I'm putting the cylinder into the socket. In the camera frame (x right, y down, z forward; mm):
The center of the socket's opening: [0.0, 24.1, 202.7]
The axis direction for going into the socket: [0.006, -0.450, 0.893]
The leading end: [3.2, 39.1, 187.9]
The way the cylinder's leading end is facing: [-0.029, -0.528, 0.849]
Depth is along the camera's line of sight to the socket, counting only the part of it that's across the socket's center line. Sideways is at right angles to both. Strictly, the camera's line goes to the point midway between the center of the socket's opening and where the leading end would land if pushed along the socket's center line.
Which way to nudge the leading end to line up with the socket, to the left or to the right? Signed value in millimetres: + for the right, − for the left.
-3.3
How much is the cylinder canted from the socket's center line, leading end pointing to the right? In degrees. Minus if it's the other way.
-2
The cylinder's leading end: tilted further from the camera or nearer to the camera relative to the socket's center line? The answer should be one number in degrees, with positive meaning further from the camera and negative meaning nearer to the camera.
-5
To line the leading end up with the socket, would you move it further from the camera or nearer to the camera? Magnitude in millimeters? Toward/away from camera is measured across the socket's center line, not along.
6.7 mm nearer
